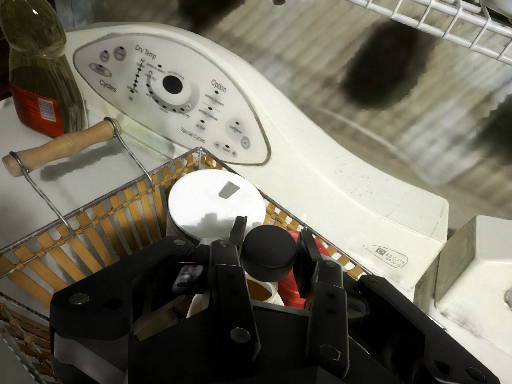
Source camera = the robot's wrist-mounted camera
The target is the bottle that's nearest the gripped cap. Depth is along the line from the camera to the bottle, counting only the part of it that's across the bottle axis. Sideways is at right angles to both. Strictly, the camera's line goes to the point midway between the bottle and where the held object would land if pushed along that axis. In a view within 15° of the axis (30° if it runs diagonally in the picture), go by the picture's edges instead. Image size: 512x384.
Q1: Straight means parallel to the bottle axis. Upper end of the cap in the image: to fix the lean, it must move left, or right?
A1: right
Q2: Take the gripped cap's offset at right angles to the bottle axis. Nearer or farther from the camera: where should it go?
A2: nearer
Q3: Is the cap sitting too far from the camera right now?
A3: Yes
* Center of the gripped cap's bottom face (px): (266, 259)
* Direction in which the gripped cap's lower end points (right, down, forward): [-0.15, 0.71, 0.69]
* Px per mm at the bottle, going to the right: 1.8
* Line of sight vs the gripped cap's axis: 35.9°
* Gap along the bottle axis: 14.9 mm
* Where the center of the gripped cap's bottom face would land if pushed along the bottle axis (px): (260, 272)
